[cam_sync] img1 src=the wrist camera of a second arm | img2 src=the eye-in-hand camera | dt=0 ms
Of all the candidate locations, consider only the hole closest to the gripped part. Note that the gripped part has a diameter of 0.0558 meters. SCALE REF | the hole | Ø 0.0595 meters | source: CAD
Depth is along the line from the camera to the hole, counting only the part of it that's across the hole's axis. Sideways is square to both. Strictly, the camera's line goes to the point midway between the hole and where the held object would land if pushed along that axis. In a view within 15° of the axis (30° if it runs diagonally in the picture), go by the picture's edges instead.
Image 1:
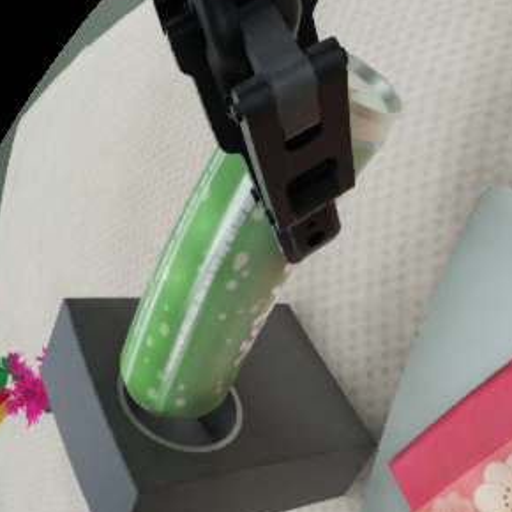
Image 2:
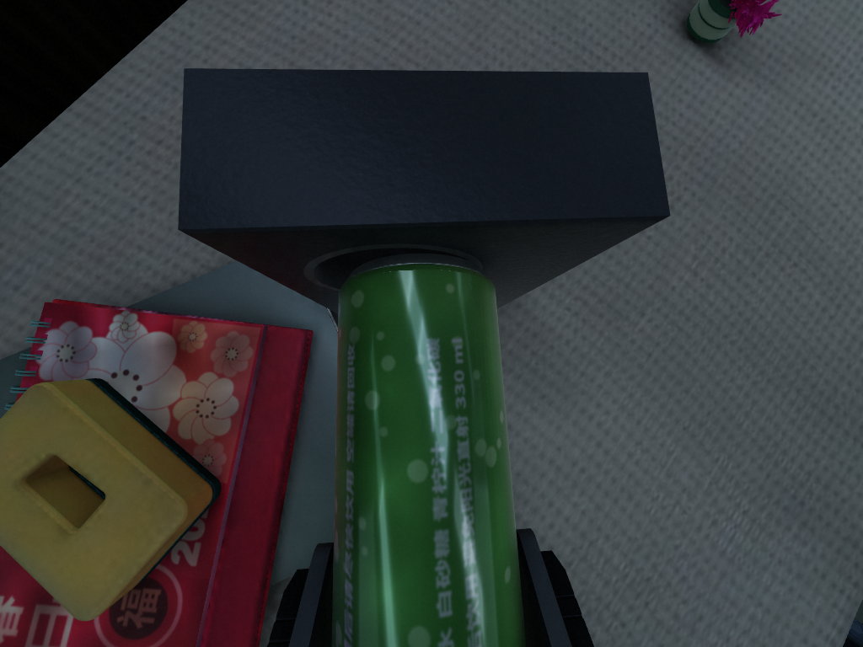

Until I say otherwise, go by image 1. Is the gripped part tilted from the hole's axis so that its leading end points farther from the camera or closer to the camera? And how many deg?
4 deg farther
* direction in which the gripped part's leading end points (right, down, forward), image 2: [-0.04, -0.98, 0.18]

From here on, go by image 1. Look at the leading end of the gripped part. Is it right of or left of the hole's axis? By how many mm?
7.8 mm left
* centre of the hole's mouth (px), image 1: (181, 396)
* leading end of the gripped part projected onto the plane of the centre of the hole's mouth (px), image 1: (169, 385)

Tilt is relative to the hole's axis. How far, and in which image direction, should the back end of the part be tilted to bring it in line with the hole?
2° to the right

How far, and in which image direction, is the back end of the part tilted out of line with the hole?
2° to the left
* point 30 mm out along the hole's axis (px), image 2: (400, 355)
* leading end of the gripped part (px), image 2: (417, 279)
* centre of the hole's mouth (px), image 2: (396, 277)
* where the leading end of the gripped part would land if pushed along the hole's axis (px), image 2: (417, 273)
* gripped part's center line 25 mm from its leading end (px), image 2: (419, 346)
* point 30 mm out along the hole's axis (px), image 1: (208, 340)
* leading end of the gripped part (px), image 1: (171, 381)
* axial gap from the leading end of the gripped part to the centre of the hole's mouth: 2.3 mm

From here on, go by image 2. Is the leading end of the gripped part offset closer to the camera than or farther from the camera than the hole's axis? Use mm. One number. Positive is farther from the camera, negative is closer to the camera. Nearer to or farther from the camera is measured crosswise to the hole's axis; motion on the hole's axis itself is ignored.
-3.6

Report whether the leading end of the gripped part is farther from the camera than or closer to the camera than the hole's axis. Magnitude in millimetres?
3.6 mm closer

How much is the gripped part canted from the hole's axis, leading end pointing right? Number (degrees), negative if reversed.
1
